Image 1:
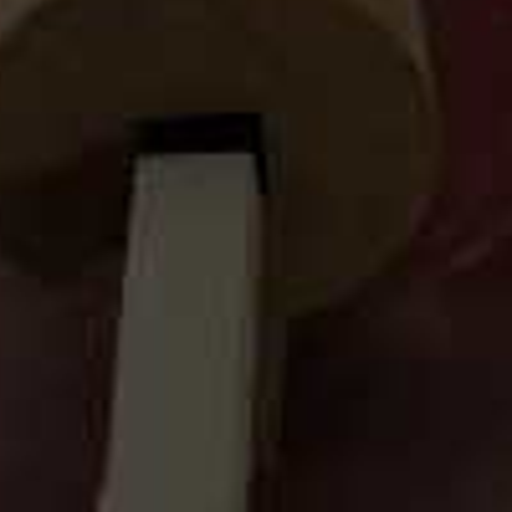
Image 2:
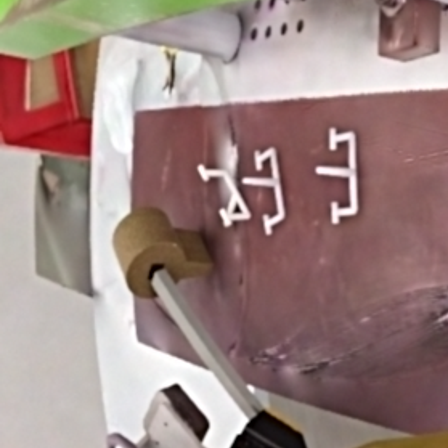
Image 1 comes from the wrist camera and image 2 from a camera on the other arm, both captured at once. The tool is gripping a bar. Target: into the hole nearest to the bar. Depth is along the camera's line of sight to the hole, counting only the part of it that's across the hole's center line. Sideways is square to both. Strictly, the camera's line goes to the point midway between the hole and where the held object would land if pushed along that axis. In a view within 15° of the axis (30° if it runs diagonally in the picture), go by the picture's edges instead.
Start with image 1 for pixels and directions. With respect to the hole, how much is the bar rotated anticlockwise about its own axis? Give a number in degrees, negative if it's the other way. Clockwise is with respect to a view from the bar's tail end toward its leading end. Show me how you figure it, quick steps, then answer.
Across its leading end, its midline runs from (143, 183) to (258, 179)
Matched to the hole, that would run from (142, 182) to (258, 180)
So it's rolled about 2° anticlockwise
So: 2

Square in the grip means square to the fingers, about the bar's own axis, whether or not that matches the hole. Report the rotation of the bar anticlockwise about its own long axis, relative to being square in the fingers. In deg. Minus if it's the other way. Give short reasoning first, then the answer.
Across its leading end, its midline runs from (143, 183) to (258, 179)
Square in the fingers, that would run from (142, 175) to (257, 187)
So it's rolled about 13° anticlockwise
So: 13

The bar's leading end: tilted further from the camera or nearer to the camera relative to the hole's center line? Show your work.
Leading end at (200, 181)
30 mm back along its center line: (185, 375)
If it were straight, that would be at (198, 334)
The difference has a component of 46.3 px further from the camera
At about 6.17 px/mm, that's 46.3 / 6.17 = 7.5 mm
Its tail end leans asin(7.5 / 30) = 14° that way, so its leading end points nearer to the camera
So: nearer

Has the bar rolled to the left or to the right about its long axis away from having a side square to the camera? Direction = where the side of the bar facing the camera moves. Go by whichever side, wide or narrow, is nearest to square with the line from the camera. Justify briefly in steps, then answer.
Across its leading end, its midline runs from (143, 183) to (258, 179)
Square to the camera, that would run from (142, 177) to (258, 185)
So it's rolled about 10° to the left
So: left

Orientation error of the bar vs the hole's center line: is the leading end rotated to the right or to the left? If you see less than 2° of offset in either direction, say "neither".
right

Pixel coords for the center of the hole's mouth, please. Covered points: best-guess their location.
(199, 158)

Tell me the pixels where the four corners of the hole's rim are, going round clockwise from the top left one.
(127, 119), (261, 110), (268, 196), (139, 205)

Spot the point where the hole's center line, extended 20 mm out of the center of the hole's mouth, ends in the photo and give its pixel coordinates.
(197, 253)

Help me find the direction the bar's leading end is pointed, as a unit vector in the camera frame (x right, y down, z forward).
[0.02, -0.93, 0.38]

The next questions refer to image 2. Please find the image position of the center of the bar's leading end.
(158, 275)

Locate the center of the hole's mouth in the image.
(156, 271)

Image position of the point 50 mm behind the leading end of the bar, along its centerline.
(188, 322)

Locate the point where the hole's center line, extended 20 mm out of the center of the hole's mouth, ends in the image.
(163, 289)

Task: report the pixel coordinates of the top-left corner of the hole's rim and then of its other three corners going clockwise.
(151, 263), (165, 263), (160, 279), (147, 279)

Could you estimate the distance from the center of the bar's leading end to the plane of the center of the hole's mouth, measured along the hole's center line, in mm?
5.3 mm

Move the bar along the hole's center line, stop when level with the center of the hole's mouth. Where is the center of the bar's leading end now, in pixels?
(156, 271)

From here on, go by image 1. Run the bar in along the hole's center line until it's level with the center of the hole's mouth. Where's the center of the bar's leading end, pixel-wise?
(200, 157)
